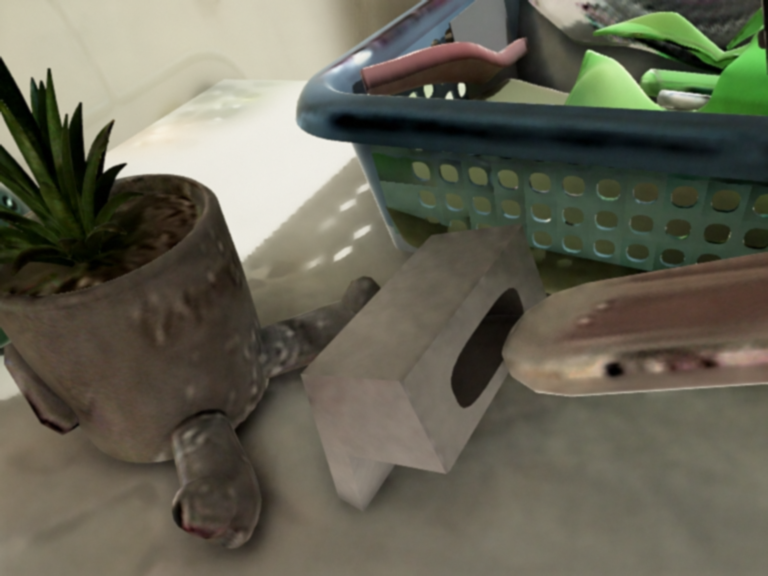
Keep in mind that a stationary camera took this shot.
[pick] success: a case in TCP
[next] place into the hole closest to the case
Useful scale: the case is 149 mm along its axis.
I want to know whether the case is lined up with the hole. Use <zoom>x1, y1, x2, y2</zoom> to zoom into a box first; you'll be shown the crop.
<zoom>328, 60, 768, 500</zoom>
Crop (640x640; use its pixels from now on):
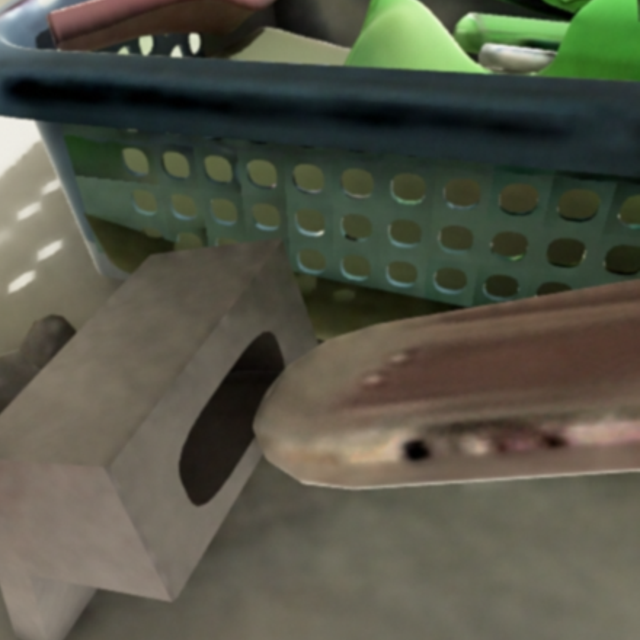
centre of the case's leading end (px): (263, 412)
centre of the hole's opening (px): (236, 413)
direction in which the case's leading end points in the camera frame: [-0.81, 0.17, 0.57]
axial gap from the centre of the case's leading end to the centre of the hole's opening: 4.7 mm
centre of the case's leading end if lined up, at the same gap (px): (262, 413)
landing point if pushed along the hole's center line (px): (237, 412)
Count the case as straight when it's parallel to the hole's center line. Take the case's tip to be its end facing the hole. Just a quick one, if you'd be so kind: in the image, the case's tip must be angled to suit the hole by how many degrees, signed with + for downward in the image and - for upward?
-7°
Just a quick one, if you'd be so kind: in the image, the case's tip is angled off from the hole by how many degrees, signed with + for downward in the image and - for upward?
+7°
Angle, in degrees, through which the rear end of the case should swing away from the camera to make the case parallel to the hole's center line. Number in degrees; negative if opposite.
-5
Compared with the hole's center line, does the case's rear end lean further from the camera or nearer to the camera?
further
